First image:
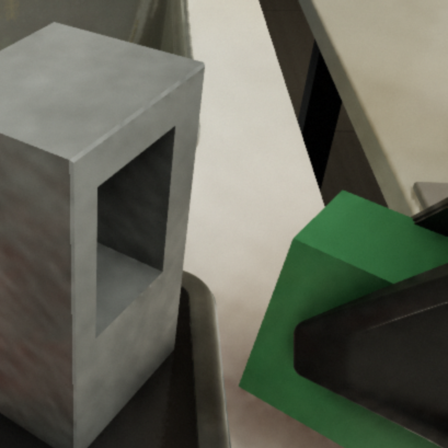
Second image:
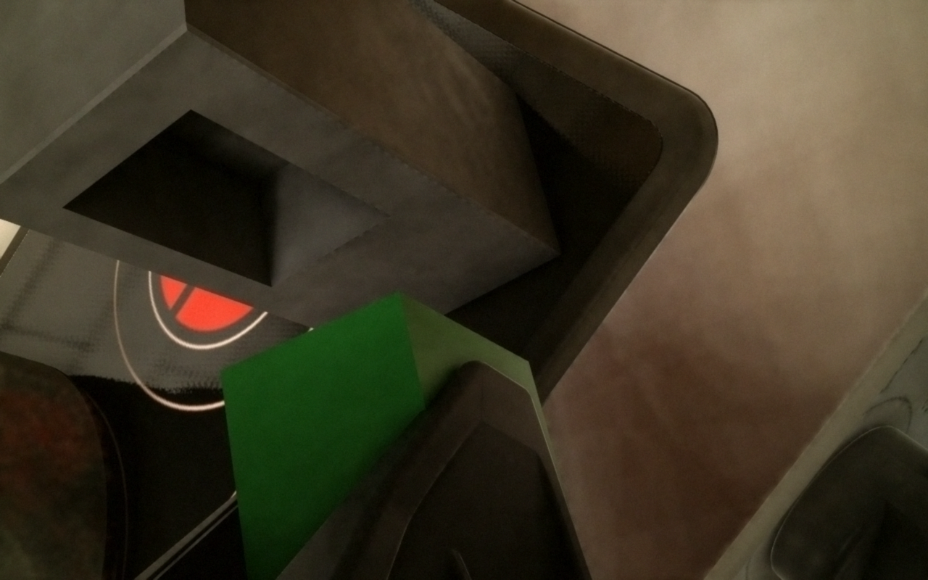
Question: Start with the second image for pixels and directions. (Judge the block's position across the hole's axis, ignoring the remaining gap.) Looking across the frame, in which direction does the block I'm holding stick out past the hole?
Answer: To the right.
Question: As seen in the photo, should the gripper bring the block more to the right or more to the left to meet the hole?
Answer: It should bring it more to the left.
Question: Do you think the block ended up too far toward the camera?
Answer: Yes
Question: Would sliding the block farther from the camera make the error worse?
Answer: No
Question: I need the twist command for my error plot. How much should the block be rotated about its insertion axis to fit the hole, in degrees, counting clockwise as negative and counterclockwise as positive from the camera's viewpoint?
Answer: 8°
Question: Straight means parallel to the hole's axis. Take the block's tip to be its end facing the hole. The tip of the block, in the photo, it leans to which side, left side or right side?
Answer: left
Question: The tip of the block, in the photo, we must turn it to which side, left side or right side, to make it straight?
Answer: right
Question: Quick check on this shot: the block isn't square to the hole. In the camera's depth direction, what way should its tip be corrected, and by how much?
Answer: Away from the camera, 3°
